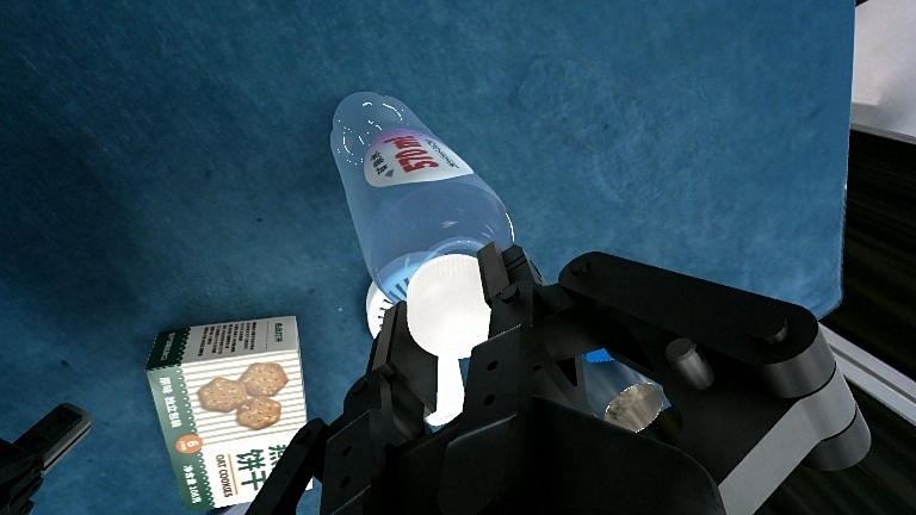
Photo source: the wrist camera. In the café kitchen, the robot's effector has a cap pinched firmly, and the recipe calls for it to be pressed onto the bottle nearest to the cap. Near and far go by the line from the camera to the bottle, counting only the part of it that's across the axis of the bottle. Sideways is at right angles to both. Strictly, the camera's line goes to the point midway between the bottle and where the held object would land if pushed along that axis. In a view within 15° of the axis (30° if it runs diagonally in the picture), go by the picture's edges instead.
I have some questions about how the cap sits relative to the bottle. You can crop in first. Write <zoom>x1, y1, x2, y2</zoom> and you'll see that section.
<zoom>350, 180, 540, 370</zoom>
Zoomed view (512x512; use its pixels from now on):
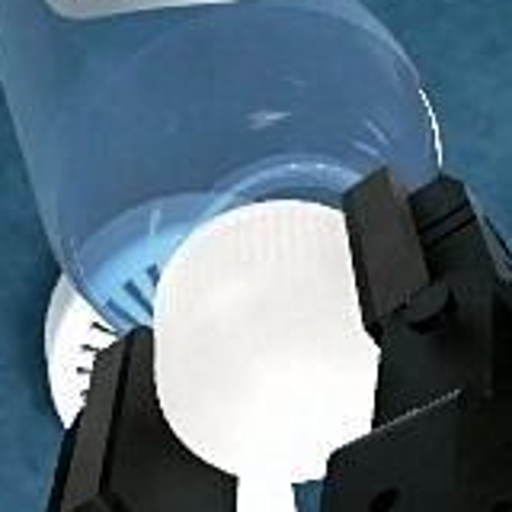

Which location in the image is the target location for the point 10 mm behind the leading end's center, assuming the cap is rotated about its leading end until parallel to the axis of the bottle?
x=304, y=355

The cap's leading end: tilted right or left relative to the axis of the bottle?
right

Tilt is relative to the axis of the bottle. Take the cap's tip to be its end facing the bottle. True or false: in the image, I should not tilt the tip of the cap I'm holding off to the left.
False

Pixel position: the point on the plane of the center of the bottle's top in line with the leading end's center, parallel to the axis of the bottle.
x=255, y=265

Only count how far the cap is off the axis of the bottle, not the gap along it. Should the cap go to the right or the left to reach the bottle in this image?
The right

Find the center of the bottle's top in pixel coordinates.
x=292, y=270

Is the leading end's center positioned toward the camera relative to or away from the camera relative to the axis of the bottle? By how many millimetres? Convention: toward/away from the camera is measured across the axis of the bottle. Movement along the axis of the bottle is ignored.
3.7 mm toward

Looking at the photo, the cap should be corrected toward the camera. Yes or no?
No

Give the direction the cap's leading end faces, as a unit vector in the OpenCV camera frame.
[-0.06, -0.47, 0.88]

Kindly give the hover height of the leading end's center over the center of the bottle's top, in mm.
12.6

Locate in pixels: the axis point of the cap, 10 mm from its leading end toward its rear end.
x=286, y=357
